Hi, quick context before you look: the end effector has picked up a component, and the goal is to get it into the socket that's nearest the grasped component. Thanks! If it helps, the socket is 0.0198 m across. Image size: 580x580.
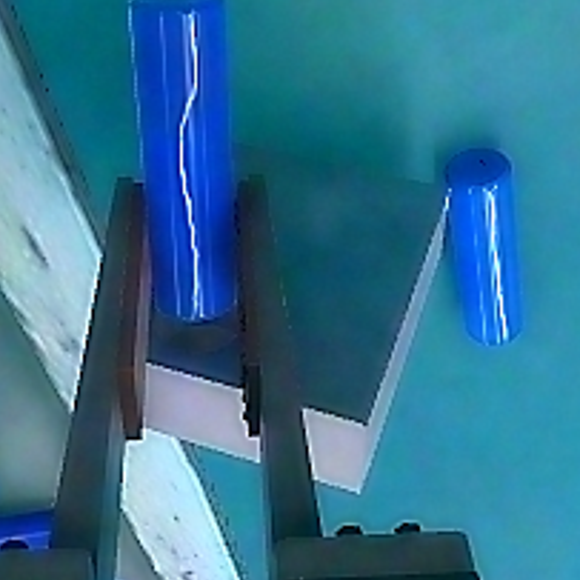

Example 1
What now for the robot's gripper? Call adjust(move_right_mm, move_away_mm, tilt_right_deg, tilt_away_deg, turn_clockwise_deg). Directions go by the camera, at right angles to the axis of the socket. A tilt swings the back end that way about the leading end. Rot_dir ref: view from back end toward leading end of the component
adjust(0.4, -0.3, -1, -16, 0)

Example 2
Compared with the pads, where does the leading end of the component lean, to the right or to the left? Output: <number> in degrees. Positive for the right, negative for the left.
1
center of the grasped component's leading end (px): (196,302)
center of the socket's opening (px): (199,318)
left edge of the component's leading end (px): (154,305)
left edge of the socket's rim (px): (154,323)
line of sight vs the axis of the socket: 43°
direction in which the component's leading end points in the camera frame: [0.02, 0.89, 0.45]
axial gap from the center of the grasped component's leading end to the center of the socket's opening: 5.1 mm
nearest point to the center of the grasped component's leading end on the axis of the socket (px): (198,303)
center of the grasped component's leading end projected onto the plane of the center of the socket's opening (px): (197,318)
